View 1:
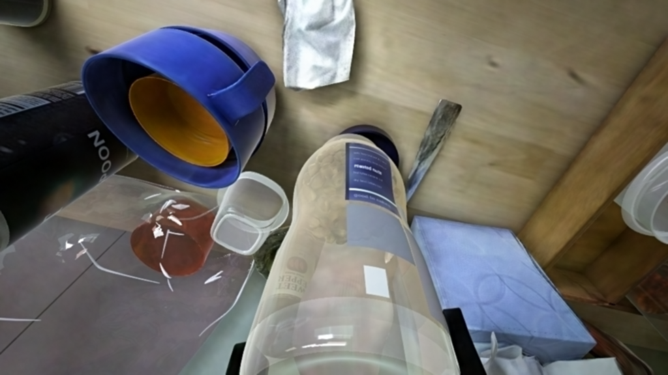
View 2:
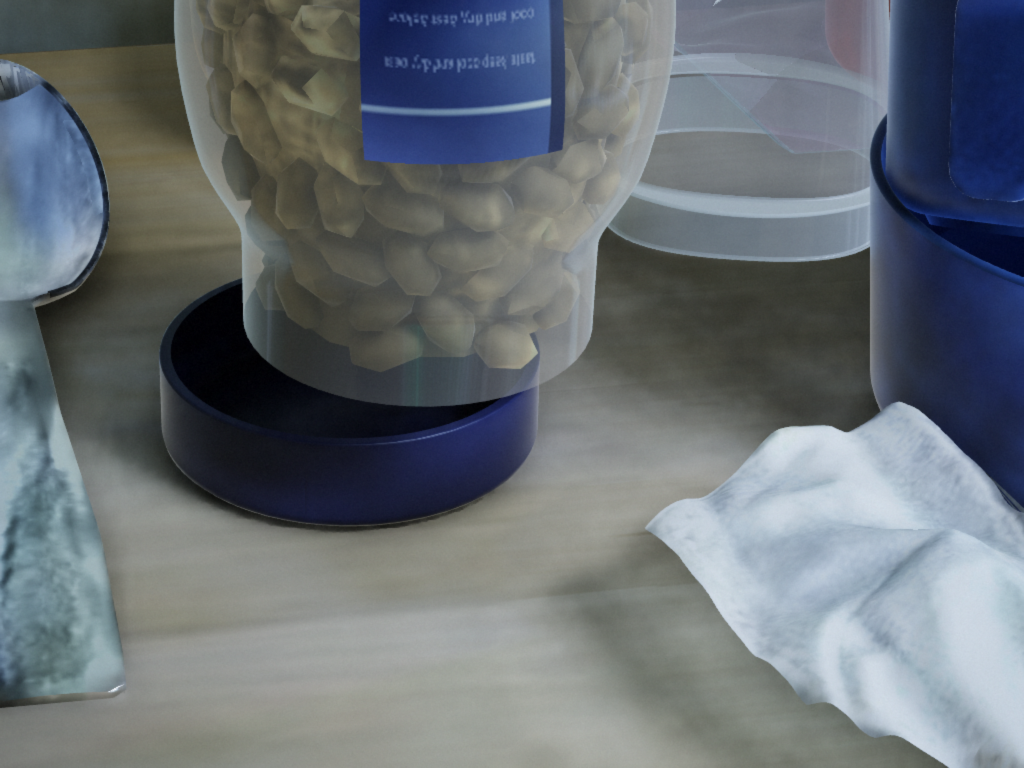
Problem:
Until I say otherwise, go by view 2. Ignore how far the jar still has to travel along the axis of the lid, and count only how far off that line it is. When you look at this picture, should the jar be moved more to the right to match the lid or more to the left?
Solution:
left
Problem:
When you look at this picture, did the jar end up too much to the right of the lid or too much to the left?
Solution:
right
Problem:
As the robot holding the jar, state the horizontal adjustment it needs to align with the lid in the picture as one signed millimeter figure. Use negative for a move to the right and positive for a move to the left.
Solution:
+11.8 mm
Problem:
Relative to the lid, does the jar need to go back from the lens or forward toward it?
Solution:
Forward toward the lens, 5.8 mm.
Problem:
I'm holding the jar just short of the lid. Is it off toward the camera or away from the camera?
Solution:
It's off away from the camera.
